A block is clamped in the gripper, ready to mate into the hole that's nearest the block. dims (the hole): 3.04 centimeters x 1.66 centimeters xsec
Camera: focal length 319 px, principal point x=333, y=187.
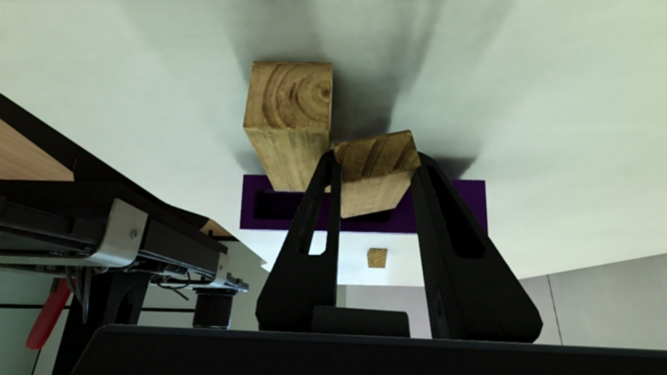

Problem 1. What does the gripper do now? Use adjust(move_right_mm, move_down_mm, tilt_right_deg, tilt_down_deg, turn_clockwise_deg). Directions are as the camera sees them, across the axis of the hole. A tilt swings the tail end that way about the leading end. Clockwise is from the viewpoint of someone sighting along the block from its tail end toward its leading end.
adjust(-1.1, 2.9, 1, 8, 12)
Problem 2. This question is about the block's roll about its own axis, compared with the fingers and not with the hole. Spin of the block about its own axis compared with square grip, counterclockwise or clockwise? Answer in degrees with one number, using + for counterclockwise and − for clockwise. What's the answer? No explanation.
13.2
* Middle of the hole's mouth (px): x=362, y=206
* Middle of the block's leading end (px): x=365, y=199
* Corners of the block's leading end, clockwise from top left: x=335, y=191, x=388, y=180, x=396, y=208, x=341, y=219
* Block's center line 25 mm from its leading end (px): x=369, y=185
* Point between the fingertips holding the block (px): x=376, y=162
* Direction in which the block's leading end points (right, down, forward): [0.02, 0.31, 0.95]
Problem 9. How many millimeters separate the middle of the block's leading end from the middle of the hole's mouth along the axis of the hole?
Unclear when looking along the axis: probably 0 to 9 mm. A look from the side would settle it.
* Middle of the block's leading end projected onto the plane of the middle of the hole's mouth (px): x=364, y=200
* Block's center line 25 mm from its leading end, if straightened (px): x=370, y=192
